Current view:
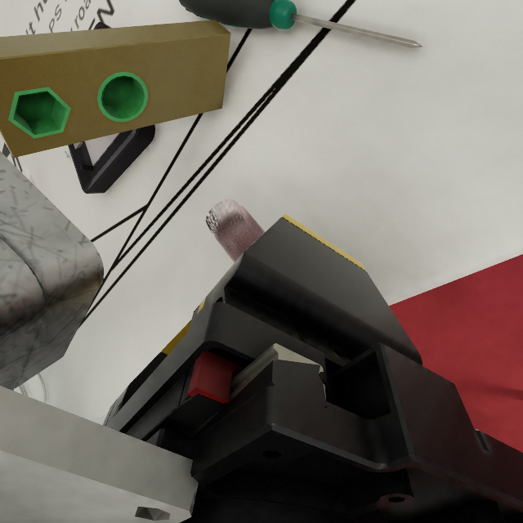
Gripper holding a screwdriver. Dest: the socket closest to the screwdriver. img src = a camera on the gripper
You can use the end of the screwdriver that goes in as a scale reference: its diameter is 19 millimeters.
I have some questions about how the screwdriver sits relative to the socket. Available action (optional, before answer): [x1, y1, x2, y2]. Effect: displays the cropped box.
[50, 20, 310, 280]
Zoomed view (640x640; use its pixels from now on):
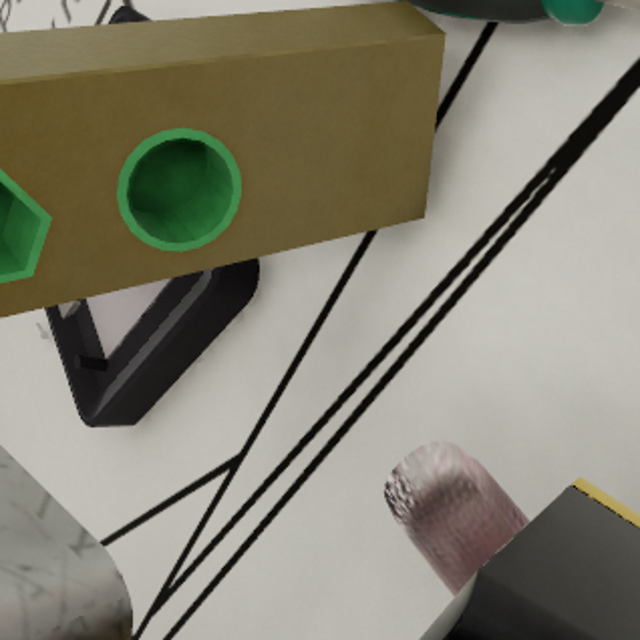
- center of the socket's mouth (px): (182, 193)
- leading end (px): (414, 464)
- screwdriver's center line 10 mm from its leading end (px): (446, 503)
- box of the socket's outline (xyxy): [126, 137, 233, 243]
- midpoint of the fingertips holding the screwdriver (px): (537, 589)
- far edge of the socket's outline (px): (213, 230)
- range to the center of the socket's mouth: 21.7 cm
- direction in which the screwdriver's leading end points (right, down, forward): [-0.62, -0.75, 0.21]
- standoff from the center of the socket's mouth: 91.9 mm
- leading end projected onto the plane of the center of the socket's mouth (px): (182, 193)
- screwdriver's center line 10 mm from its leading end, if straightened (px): (445, 500)

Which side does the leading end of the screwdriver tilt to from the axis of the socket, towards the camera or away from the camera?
towards

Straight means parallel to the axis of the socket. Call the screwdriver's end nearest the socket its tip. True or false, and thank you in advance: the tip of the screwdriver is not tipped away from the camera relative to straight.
True
